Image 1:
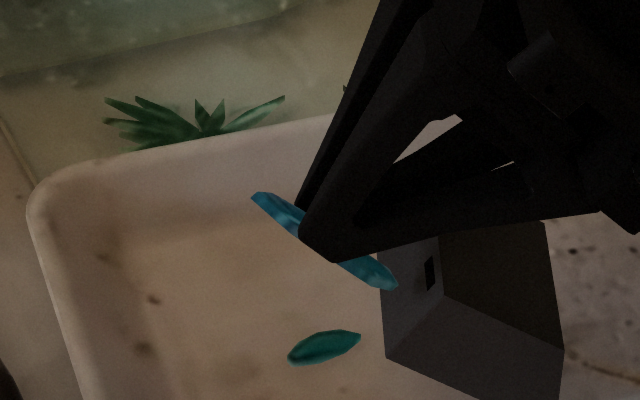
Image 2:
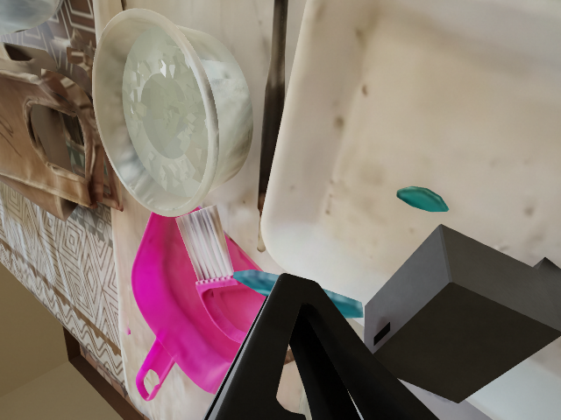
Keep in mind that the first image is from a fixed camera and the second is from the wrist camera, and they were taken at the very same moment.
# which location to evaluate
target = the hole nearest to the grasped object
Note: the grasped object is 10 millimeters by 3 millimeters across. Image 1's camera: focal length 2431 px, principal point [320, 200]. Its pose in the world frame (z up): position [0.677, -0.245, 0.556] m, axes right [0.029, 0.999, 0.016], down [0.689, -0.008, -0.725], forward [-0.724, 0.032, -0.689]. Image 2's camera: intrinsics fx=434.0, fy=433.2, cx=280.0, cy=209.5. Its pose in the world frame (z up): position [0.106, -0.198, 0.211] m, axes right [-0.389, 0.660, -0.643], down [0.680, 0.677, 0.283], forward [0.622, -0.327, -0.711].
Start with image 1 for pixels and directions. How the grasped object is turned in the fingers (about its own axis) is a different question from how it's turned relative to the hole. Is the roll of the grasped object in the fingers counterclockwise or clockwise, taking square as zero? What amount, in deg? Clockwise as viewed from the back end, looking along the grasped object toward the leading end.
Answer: 0 degrees
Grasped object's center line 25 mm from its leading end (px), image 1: [327, 241]
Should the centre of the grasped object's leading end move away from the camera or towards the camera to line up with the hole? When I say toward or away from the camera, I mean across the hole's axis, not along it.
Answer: Towards
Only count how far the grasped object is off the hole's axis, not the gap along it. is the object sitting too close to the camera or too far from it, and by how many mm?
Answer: too far from the camera, 3.1 mm
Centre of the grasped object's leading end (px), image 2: [363, 313]
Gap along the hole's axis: 6.3 mm
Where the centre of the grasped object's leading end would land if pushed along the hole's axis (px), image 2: [378, 319]
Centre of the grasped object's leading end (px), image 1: [394, 286]
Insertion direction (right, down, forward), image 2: [0.90, 0.41, 0.11]
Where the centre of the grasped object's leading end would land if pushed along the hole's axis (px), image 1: [413, 294]
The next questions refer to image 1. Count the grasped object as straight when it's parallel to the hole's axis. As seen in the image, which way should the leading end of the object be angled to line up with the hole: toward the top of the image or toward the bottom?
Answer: top
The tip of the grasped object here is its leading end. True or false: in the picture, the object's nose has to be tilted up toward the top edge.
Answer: True
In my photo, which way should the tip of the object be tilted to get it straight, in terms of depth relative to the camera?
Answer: Toward the camera
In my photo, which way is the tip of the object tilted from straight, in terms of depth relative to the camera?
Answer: Away from the camera
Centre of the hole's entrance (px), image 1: [429, 272]
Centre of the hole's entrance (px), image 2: [381, 333]
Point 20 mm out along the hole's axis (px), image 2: [331, 312]
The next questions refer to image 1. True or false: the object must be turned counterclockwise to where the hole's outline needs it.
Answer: False
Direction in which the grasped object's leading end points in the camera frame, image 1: [0.73, 0.49, 0.47]
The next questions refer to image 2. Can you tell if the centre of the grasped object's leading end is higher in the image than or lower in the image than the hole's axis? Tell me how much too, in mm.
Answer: 4.2 mm higher
